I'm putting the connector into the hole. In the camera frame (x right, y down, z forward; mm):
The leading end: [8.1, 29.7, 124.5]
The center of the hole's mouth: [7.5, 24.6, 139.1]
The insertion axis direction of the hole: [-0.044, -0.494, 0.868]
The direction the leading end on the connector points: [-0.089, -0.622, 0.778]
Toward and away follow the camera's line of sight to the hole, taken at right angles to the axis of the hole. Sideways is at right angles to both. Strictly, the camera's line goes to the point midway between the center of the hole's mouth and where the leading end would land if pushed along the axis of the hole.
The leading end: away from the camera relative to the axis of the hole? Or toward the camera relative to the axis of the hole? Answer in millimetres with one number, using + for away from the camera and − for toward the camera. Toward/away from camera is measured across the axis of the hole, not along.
-2.8
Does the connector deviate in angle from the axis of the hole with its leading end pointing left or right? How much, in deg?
1° left
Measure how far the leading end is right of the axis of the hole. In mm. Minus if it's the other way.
+0.3
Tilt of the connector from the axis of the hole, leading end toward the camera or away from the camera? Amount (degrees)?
9° toward
